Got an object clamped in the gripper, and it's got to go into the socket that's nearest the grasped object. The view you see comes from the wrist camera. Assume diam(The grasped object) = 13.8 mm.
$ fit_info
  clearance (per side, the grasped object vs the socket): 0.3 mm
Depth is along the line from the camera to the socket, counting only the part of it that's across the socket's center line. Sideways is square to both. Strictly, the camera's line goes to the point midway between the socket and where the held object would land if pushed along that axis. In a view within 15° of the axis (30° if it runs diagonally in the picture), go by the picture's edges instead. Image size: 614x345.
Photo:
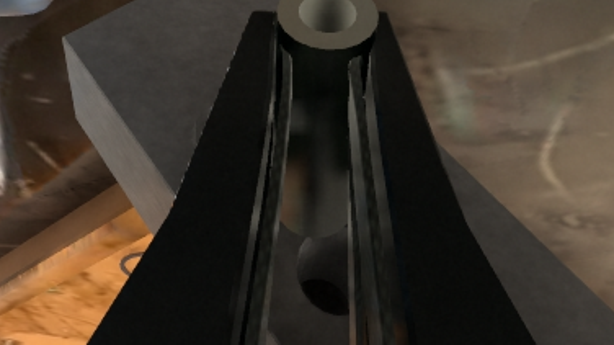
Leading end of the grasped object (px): [313, 197]
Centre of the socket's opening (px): [337, 268]
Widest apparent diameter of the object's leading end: 82 px
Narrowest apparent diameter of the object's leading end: 76 px
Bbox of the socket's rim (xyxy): [296, 225, 377, 315]
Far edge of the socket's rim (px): [348, 228]
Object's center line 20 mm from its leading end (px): [319, 119]
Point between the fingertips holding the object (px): [323, 46]
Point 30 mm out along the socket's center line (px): [367, 186]
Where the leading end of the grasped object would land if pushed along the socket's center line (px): [303, 234]

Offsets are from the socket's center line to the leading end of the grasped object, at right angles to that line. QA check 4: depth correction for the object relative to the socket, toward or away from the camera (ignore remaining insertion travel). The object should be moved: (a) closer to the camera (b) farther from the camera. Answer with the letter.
a

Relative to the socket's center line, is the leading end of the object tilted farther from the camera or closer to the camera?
Closer

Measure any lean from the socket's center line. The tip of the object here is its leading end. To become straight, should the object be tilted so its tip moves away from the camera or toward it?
It should be tilted so its tip moves away from the camera.
